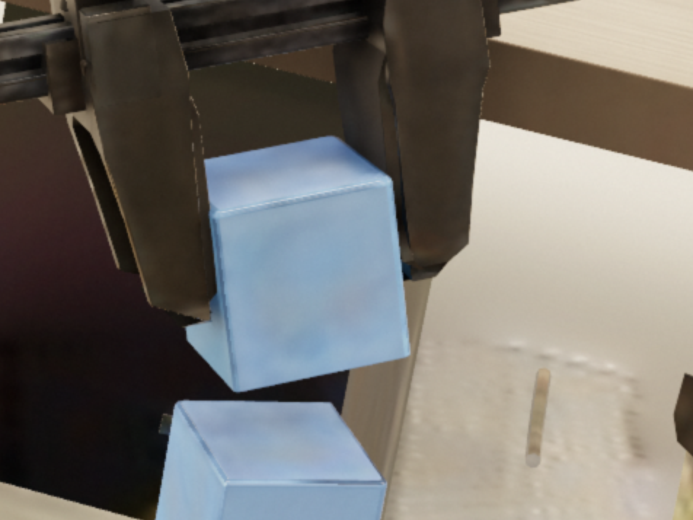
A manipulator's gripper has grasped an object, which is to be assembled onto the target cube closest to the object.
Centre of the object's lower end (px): [297, 347]
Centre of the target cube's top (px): [280, 439]
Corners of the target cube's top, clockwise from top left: [171, 397], [333, 400], [392, 483], [224, 481]
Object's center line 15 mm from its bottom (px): [287, 258]
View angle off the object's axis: 71°
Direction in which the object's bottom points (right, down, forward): [0.11, 0.94, 0.32]
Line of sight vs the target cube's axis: 65°
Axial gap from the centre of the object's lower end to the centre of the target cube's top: 16.3 mm
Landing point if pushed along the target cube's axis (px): [280, 438]
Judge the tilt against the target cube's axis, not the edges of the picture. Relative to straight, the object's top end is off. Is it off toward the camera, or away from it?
away
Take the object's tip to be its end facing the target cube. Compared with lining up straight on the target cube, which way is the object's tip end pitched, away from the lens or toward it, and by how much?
Toward the lens, 3°
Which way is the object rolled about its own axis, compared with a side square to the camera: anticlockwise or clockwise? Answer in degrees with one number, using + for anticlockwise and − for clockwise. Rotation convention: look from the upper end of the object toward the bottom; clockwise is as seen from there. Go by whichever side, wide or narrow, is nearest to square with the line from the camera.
15
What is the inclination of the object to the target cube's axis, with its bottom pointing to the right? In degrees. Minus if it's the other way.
16
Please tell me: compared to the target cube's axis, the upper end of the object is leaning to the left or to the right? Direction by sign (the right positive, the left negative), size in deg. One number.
-16
